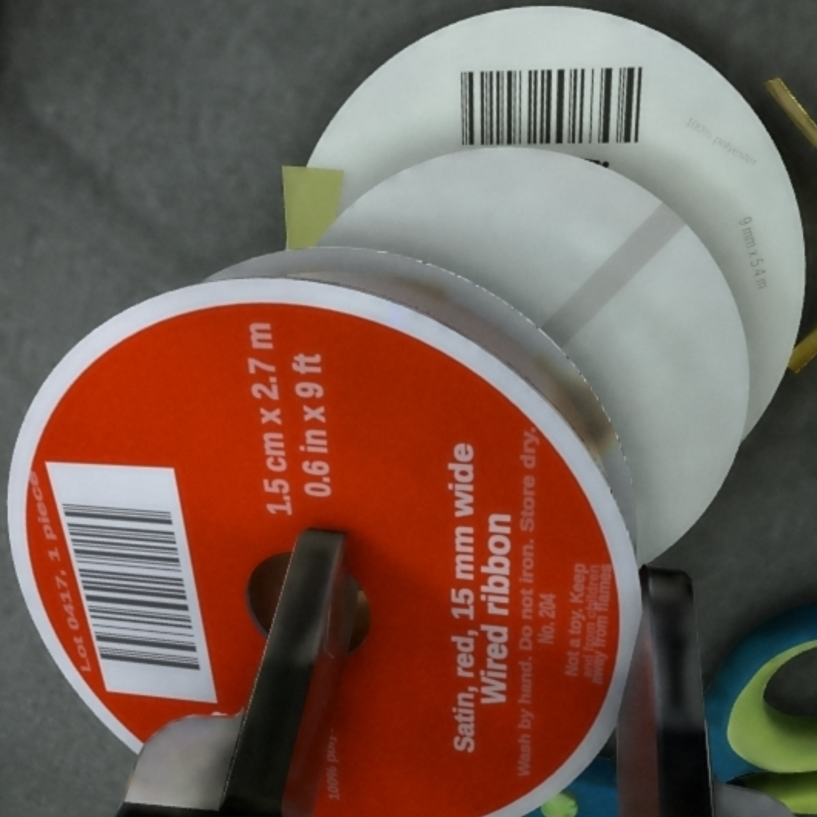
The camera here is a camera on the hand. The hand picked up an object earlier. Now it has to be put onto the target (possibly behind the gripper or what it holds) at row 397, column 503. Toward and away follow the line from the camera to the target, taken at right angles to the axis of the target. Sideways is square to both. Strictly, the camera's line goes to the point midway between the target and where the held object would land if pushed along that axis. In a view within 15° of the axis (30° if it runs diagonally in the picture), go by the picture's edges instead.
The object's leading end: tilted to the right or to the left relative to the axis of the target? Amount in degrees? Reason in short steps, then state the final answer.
Leading end at (357, 526)
10 mm back along its center line: (339, 555)
If it were straight, that would be at (341, 553)
The difference has a component of 1.1 px to the left
At about 5.88 px/mm, that's 1.1 / 5.88 = 0.2 mm
Its back end leans asin(0.2 / 10) = 1° that way, so its leading end points to the right
So: 1 degree right
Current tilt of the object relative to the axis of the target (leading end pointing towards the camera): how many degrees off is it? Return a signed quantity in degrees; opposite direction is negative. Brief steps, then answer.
Leading end at (357, 526)
10 mm back along its center line: (339, 555)
If it were straight, that would be at (341, 553)
The difference has a component of 3.3 px further from the camera
At about 5.02 px/mm, that's 3.3 / 5.02 = 0.7 mm
Its back end leans asin(0.7 / 10) = 4° that way, so its leading end points nearer to the camera
So: 4
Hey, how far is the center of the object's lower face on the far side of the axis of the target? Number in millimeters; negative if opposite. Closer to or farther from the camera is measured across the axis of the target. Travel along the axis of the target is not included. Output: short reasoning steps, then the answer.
Leading end at (357, 526), target at (503, 397)
Gap along the axis ≈ 5.7 mm
Pushed straight on, it lands at (365, 513)
Its miss has a component of 164.5 px further from the camera
Scale that way ≈ 5.03 px/mm
Offset = 164.5 / 5.03 = 32.7 mm
So: 32.7
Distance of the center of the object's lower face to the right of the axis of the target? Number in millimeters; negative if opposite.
-13.2
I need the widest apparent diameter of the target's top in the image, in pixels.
477
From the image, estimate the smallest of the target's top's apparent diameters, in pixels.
451
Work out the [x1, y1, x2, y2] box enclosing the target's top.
[277, 150, 747, 600]
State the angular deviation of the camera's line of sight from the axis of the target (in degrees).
18
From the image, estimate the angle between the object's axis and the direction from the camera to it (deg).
35
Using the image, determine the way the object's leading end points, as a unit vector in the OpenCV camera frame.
[0.18, -0.39, 0.91]
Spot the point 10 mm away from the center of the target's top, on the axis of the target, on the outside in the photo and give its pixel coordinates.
(497, 414)
